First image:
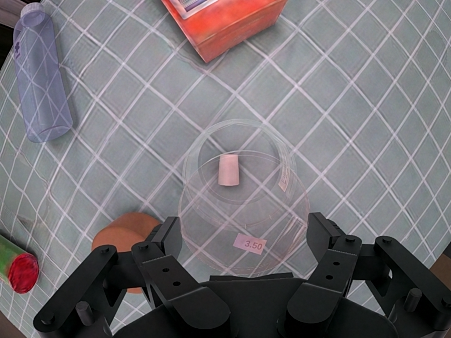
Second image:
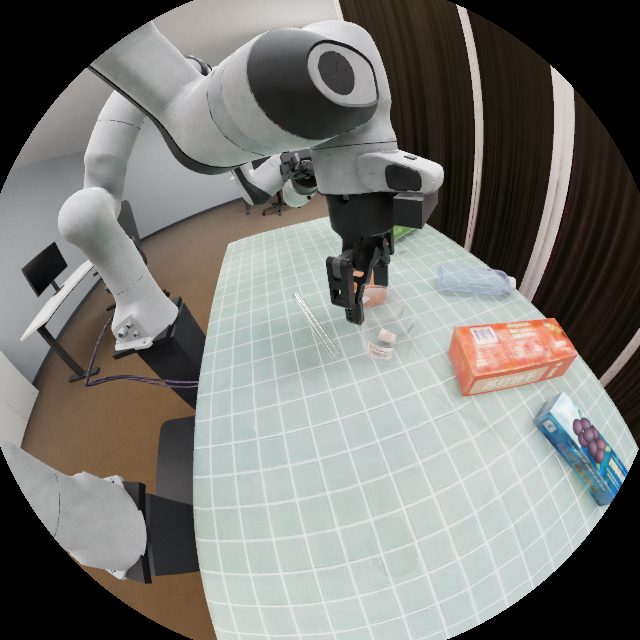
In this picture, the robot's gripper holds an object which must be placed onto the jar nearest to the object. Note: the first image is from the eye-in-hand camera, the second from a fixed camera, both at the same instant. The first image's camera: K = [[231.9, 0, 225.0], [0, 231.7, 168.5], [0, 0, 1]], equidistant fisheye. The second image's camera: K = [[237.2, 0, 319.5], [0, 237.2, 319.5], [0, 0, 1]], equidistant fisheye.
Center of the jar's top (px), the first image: (239, 177)
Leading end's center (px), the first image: (244, 213)
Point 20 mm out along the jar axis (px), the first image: (240, 184)
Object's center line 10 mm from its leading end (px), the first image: (244, 219)
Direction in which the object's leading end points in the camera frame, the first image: [0.04, -0.16, 0.99]
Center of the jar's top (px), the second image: (389, 316)
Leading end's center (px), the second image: (374, 307)
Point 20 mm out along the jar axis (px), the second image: (389, 305)
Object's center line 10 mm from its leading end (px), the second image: (374, 302)
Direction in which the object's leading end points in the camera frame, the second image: [0.16, 0.71, 0.68]
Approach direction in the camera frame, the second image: [0.16, 0.72, 0.68]
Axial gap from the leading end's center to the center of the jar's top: 10 mm
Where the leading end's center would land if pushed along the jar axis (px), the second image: (374, 313)
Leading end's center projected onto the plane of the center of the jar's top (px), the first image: (243, 208)
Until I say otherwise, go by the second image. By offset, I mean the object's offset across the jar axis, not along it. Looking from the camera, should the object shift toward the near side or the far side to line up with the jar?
Near side
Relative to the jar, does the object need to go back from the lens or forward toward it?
Forward toward the lens, 6 mm.
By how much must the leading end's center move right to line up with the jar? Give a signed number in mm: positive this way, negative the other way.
21
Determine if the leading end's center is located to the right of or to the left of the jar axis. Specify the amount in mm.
21 mm left
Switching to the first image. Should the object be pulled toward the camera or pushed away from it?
pulled
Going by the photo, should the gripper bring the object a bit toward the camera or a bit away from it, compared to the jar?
A bit toward the camera, 22 mm.
